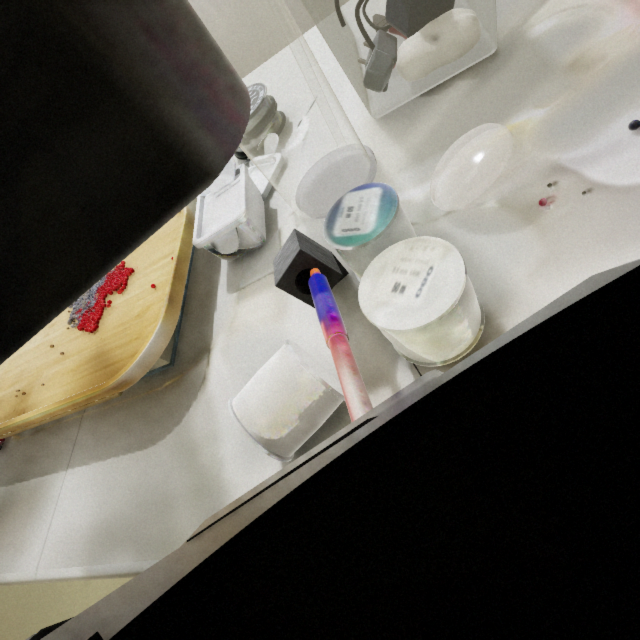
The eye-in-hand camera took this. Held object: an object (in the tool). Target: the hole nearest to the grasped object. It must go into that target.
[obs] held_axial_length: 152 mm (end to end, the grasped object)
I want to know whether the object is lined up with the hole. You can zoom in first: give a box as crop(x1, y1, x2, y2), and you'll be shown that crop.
crop(260, 220, 360, 320)
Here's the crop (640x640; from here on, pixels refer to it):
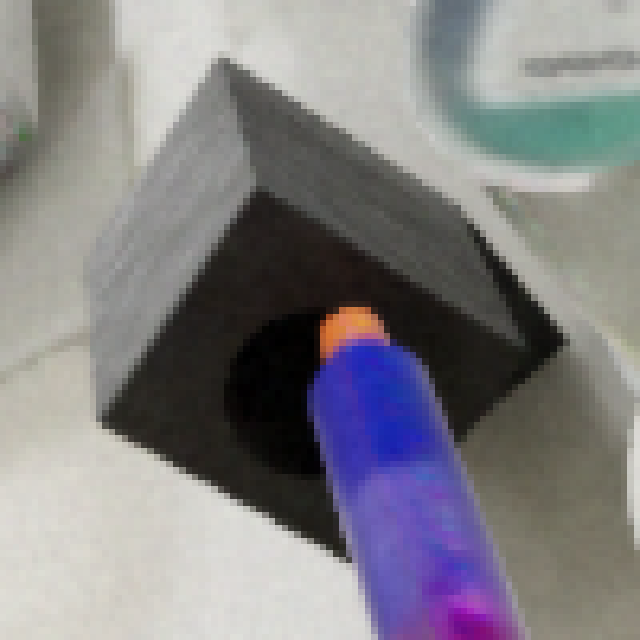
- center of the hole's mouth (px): (314, 395)
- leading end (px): (349, 329)
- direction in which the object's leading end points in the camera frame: [-0.16, -0.55, 0.82]
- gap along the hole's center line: 3 mm
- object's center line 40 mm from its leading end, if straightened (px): (417, 537)
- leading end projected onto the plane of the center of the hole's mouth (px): (345, 316)
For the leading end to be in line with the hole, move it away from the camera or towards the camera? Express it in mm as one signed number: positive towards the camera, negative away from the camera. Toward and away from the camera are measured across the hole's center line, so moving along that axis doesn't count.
-6
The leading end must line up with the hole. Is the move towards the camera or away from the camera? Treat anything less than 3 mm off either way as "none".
away
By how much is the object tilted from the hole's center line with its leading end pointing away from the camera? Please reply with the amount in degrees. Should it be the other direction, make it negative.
-5
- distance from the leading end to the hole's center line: 8 mm
